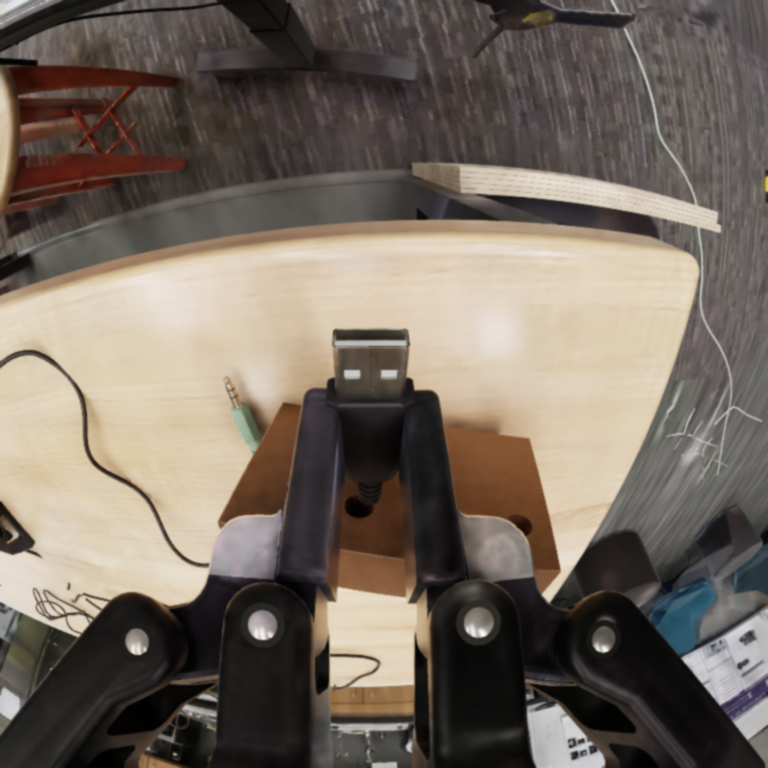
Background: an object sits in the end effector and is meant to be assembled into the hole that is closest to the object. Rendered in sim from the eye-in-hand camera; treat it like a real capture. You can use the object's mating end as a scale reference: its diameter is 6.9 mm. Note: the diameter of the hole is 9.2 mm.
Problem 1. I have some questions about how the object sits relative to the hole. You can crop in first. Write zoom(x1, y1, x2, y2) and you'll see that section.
zoom(240, 360, 470, 590)
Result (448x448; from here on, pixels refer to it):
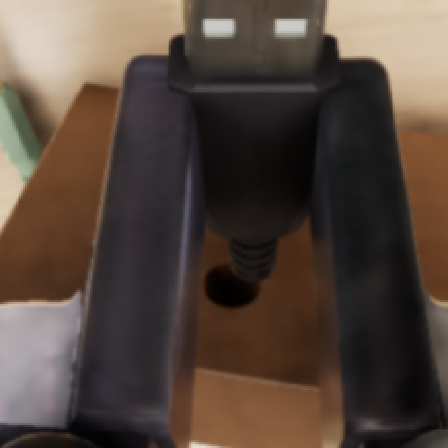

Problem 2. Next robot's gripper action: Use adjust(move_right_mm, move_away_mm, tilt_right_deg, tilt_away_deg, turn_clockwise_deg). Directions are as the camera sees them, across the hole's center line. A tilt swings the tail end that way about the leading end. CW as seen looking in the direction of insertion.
adjust(-2.8, 5.9, 3, 16, 0)
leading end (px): (252, 263)
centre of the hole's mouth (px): (231, 285)
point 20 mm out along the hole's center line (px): (239, 196)
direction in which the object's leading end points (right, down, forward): [-0.03, 0.66, 0.75]
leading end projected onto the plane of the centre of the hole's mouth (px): (247, 315)
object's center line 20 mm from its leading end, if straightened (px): (264, 159)
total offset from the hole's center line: 0.65 cm
